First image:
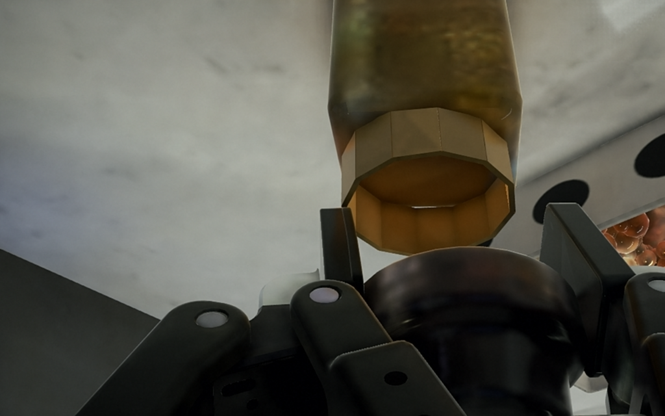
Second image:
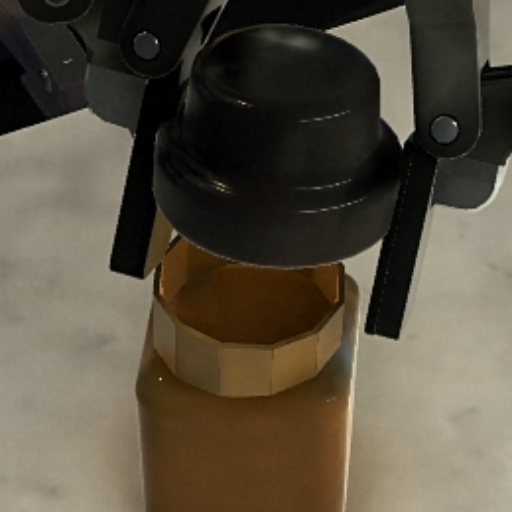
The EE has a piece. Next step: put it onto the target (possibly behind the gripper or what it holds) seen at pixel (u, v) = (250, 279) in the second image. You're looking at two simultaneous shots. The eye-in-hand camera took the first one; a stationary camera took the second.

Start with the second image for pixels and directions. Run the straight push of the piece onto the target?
Not yet. Swing the piece's tail end 7 deg nearer to the camera, pivoting on its leading end. Shift the piece 4.4 mm to the left and 3.8 mm further from the camera. Then push it straight on.
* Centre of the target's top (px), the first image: (428, 209)
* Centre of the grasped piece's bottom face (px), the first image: (459, 309)
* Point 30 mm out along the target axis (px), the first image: (438, 328)
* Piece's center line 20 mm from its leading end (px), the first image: (469, 395)
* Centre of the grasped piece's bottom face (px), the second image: (275, 205)
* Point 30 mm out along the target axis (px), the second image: (254, 167)
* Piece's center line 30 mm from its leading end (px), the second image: (284, 71)
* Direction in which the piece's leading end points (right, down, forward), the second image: [-0.09, 0.75, 0.65]
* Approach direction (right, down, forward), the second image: [-0.08, 0.67, 0.74]
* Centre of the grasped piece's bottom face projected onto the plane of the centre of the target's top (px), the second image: (271, 294)
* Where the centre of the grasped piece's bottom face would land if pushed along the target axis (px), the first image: (450, 216)

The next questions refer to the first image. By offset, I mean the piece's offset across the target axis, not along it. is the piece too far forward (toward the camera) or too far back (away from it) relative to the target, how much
too far back, 3.5 mm

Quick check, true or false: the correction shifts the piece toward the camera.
True
